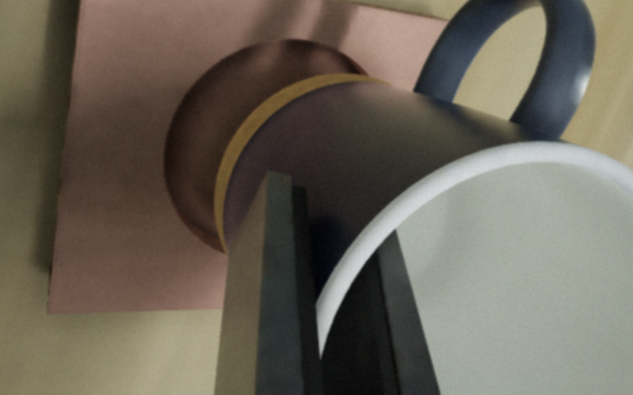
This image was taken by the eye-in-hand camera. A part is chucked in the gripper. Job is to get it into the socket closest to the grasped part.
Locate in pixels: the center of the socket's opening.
[284, 155]
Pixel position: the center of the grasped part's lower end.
[337, 194]
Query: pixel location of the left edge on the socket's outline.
[163, 171]
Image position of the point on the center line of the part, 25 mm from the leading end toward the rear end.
[364, 220]
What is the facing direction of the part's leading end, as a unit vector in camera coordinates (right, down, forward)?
[-0.32, -0.17, 0.93]
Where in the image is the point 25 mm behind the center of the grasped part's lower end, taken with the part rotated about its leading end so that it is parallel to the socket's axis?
[369, 228]
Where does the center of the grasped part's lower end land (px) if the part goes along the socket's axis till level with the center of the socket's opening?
[316, 171]
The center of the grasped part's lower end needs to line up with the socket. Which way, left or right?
Left
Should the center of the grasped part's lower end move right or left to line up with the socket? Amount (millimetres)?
11.1 mm left
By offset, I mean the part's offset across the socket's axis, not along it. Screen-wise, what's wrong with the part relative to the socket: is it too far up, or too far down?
It's too far down on the screen.
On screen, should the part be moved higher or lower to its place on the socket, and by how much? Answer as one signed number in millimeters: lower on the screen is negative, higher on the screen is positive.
+7.7 mm
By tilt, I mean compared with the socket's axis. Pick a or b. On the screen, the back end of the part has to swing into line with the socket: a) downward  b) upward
a
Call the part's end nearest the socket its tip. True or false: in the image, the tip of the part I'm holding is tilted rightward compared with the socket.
True
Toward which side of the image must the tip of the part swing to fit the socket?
Left
